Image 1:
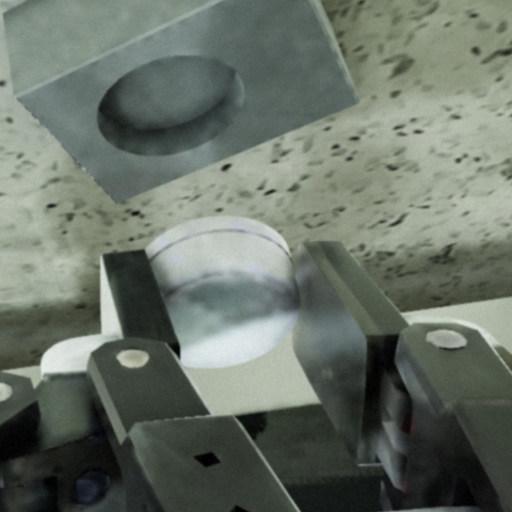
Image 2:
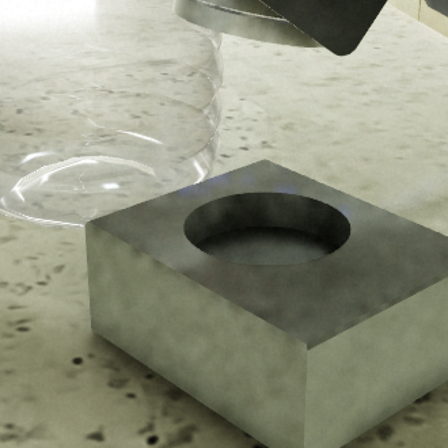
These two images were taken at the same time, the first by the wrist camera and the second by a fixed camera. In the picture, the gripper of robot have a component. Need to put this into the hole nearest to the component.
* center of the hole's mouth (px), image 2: (267, 226)
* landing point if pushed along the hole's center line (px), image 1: (173, 115)
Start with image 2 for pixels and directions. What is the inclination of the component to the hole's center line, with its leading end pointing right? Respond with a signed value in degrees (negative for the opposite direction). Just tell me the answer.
-10
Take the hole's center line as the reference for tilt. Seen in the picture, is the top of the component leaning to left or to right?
right
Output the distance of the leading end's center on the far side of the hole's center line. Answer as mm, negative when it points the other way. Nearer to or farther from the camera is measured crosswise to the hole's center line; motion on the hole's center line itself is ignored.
-1.2
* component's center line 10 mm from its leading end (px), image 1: (221, 314)
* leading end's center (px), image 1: (210, 271)
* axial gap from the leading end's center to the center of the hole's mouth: 35.8 mm
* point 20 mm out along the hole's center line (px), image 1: (190, 192)
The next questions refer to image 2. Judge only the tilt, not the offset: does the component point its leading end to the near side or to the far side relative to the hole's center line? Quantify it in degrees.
6 degrees to the near side
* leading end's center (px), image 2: (259, 28)
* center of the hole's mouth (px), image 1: (170, 108)
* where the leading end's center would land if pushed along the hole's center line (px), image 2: (257, 229)
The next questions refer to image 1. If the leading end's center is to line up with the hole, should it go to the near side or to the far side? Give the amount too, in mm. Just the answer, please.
2.1 mm to the near side
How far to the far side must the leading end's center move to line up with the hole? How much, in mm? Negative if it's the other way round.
-2.1
